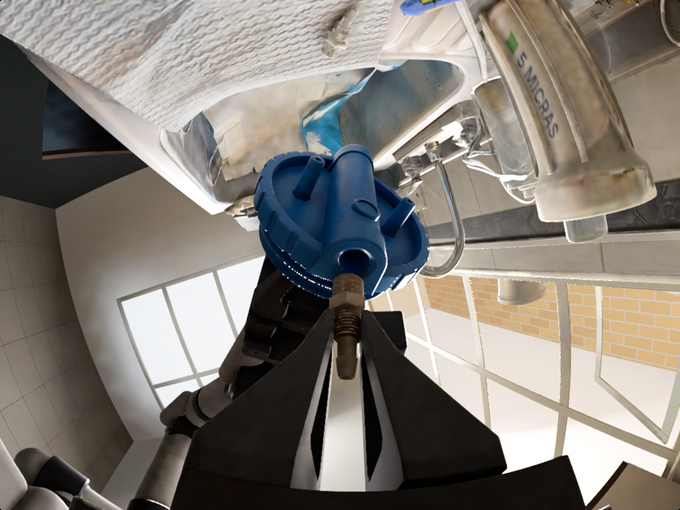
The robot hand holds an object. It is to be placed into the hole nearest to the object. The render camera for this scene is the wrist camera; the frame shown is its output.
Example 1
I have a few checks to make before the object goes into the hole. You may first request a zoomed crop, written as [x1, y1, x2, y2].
[250, 210, 440, 400]
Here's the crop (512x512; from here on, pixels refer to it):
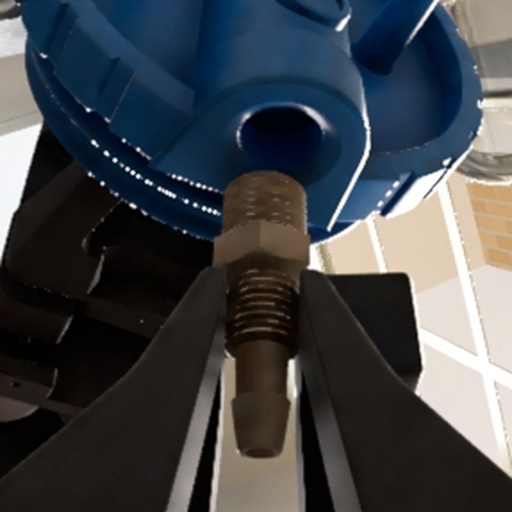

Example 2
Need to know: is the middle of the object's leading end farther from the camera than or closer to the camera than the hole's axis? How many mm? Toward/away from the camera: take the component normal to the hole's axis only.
farther, 9.1 mm

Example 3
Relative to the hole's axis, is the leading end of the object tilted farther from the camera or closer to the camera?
closer

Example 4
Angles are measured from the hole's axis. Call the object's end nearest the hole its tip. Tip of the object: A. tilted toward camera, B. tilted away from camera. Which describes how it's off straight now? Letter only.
A

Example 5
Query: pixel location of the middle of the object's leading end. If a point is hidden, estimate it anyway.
(264, 195)

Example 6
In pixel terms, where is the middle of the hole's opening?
(280, 148)

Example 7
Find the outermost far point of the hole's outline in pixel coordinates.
(279, 186)

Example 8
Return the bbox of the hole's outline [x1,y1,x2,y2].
[225, 106, 335, 186]

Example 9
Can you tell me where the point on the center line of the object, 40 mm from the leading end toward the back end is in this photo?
(260, 422)

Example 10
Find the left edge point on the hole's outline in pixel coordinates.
(225, 147)

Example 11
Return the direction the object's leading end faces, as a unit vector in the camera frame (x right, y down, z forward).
[0.03, -0.70, 0.71]

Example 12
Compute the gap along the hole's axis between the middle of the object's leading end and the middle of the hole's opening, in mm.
1.7 mm

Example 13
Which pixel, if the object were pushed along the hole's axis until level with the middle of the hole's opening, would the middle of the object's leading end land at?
(265, 187)

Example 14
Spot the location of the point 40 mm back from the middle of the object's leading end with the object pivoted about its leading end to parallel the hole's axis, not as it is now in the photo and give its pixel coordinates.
(260, 415)
